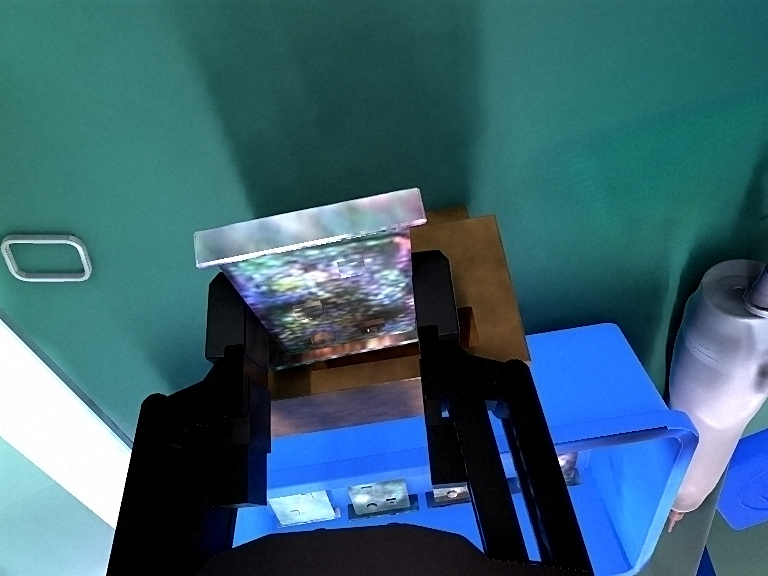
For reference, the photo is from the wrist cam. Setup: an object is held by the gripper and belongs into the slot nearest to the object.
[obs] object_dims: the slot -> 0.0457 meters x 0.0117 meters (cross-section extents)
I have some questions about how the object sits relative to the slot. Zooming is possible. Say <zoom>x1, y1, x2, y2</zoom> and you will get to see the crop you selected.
<zoom>200, 120, 610, 530</zoom>
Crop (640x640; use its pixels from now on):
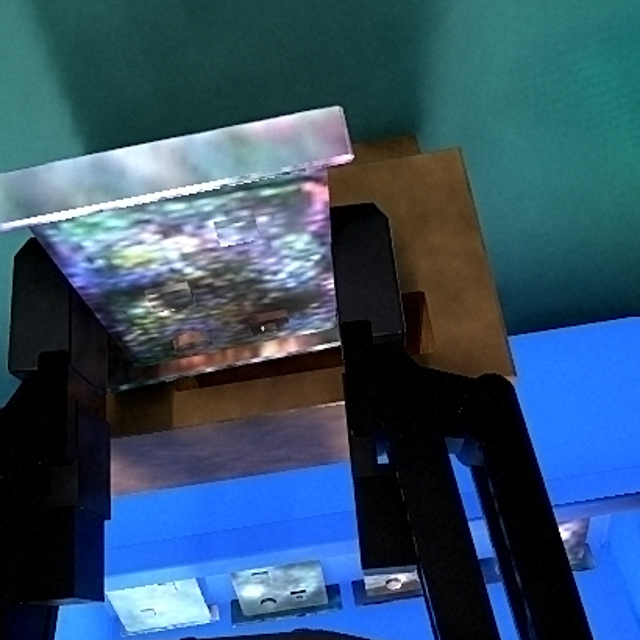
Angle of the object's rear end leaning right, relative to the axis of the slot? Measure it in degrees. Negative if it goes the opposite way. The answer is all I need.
0
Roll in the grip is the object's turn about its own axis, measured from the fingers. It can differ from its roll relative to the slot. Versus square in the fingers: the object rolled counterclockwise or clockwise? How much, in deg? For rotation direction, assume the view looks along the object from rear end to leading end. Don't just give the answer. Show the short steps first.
Across its leading end, its midline runs from [105, 363] to [364, 310]
Square in the fingers, that would run from [104, 348] to [367, 325]
So it's rolled about 7° counterclockwise
Answer: Counterclockwise, 7°
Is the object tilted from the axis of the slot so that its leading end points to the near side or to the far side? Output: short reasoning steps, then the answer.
Leading end at [235, 337]
50 mm back along its center line: [188, 214]
If it were straight, that would be at [178, 190]
The difference has a component of 25.5 px to the near side
At about 6.92 px/mm, that's 25.5 / 6.92 = 3.7 mm
Its rear end leans asin(3.7 / 50) = 4° that way, so its leading end points to the far side
Answer: Far side
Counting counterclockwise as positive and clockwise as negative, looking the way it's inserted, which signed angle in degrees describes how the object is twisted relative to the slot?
3°
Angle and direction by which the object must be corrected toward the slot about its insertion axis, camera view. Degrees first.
3° clockwise
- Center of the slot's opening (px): [300, 340]
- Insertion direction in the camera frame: [0.09, 0.43, 0.90]
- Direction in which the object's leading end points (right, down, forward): [0.07, 0.37, 0.93]
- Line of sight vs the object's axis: 19°
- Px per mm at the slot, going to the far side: 5.3
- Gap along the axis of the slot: 5.1 mm
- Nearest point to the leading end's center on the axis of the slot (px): [298, 329]
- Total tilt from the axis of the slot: 4°
